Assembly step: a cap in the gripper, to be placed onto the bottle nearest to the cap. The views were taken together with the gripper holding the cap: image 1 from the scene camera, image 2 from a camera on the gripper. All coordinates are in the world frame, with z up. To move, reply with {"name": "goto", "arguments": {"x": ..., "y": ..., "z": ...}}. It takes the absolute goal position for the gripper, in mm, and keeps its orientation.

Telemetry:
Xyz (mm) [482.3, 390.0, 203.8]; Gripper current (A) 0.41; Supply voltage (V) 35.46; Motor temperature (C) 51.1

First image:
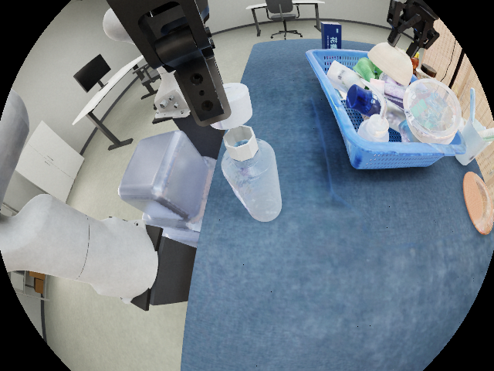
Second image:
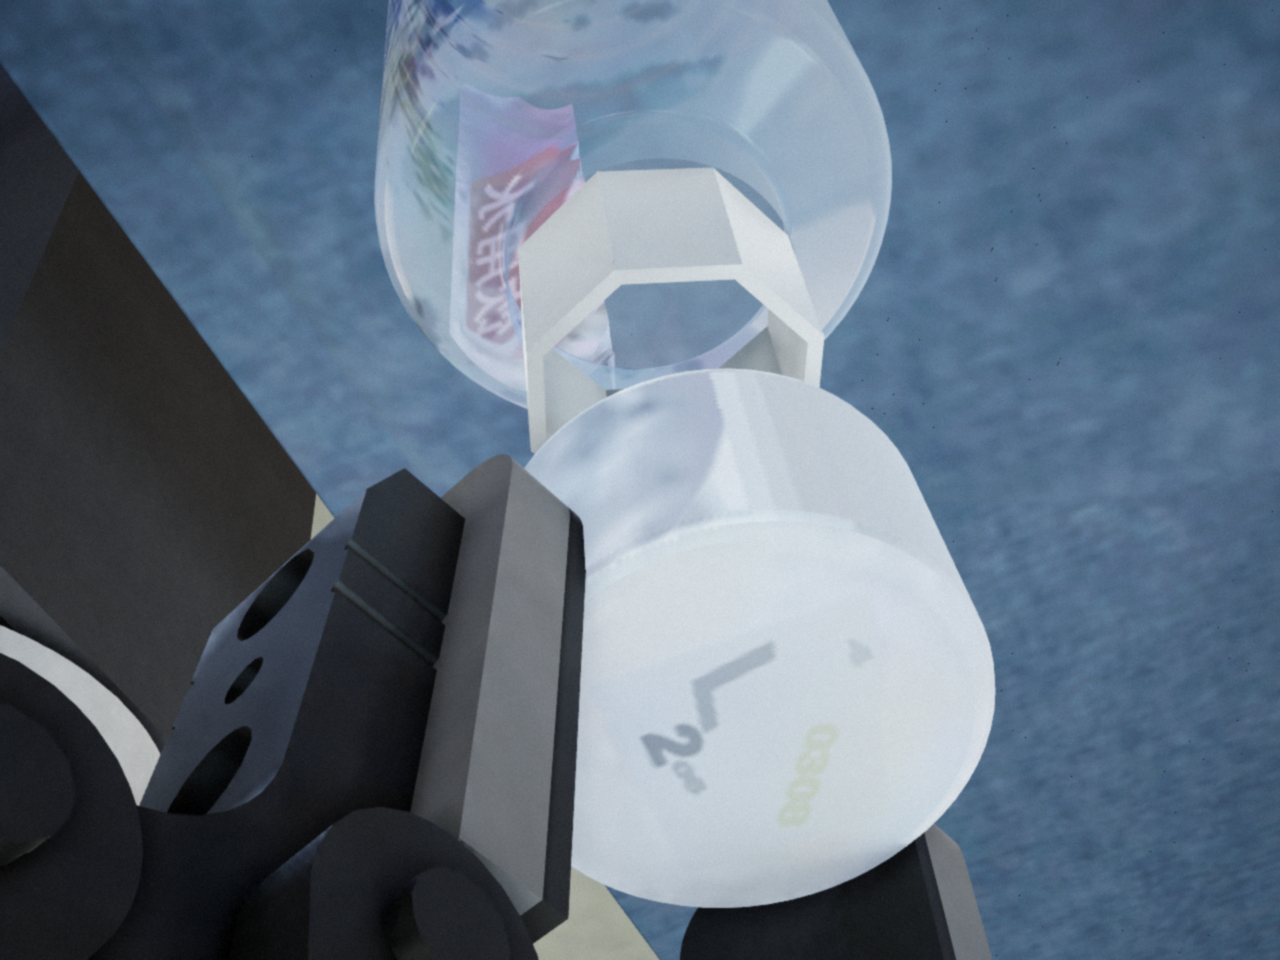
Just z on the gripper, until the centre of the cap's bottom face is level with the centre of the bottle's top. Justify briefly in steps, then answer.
Now at [482.3, 390.0, 203.8]
Move by [0.0, 0.0, -21.0]
x: 482.3 + 0.0 = 482.3
y: 390.0 + 0.0 = 390.0
z: 203.8 - 21.0 = 182.8
Answer: {"name": "goto", "arguments": {"x": 482.3, "y": 390.0, "z": 182.8}}

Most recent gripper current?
0.41 A
